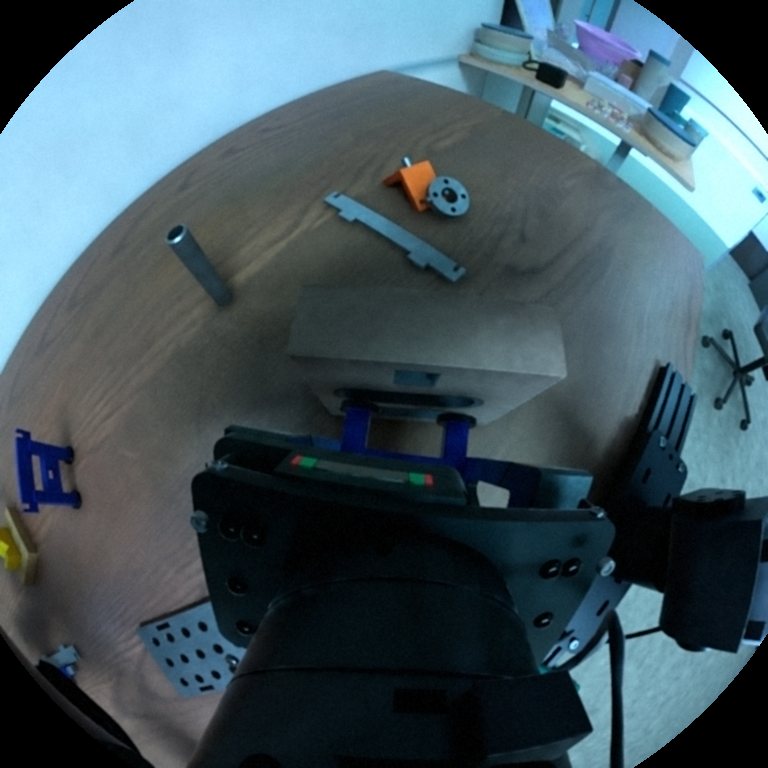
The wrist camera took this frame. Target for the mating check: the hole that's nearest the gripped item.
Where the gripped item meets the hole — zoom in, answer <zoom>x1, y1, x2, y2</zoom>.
<zoom>260, 240, 550, 530</zoom>
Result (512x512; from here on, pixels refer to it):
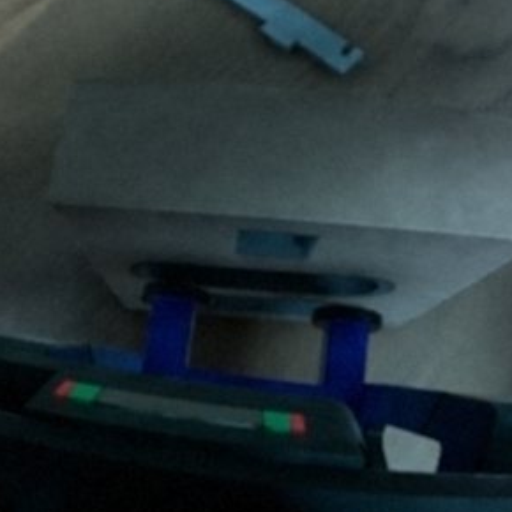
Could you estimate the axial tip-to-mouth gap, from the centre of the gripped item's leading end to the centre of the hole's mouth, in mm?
10.1 mm
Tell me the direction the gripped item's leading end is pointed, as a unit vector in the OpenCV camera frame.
[0.14, -0.95, 0.29]
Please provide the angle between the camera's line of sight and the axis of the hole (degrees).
75 deg
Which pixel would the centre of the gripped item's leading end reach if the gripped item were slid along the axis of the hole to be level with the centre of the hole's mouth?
(264, 271)
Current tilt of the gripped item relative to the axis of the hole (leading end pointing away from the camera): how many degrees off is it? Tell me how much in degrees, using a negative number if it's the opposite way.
0
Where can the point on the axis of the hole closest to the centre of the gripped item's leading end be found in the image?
(261, 311)
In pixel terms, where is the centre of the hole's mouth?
(263, 281)
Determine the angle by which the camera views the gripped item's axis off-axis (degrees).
77 deg
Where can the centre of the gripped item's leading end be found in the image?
(262, 303)
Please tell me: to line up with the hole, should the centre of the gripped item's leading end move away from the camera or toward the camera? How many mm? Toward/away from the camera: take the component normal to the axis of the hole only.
Hard to tell from this view: probably between 8.0 mm away and 18.0 mm away. I'd look again from closer, or from another side.
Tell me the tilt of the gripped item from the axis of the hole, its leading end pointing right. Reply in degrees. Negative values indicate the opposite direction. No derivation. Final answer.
4
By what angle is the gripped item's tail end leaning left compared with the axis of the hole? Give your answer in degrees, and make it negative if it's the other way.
4
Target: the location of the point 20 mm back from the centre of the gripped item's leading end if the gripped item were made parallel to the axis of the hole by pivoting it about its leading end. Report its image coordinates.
(258, 369)
